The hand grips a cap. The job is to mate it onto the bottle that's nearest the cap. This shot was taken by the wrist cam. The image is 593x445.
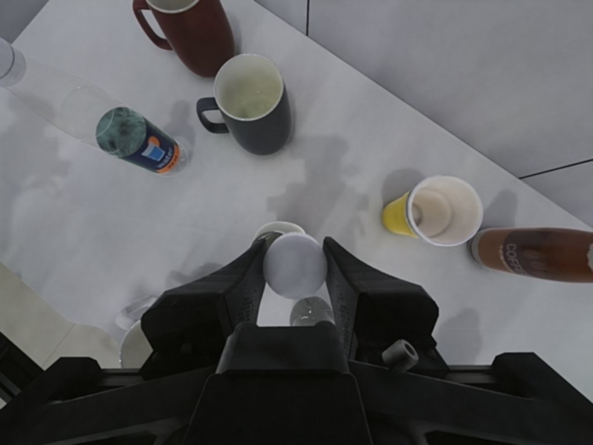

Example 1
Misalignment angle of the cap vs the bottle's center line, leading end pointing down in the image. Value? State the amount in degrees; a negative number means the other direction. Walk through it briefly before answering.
Leading end at (295, 260)
10 mm back along its center line: (295, 264)
If it were straight, that would be at (295, 262)
The difference has a component of 1.8 px down in the image
At about 1.62 px/mm, that's 1.8 / 1.62 = 1.1 mm
Its back end leans asin(1.1 / 10) = 6° that way, so its leading end points up in the image
So: -6

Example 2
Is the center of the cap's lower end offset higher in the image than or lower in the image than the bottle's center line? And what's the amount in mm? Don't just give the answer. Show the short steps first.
Leading end at (295, 260), bottle at (272, 255)
Gap along the axis ≈ 2.9 mm
Pushed straight on, it lands at (295, 259)
Its miss has a component of 4.5 px down in the image
Scale that way ≈ 1.44 px/mm
Offset = 4.5 / 1.44 = 3.1 mm
So: 3.1 mm lower
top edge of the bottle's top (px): (272, 231)
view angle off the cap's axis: 15°
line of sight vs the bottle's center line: 12°
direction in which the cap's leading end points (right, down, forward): [0.01, -0.05, 1.00]
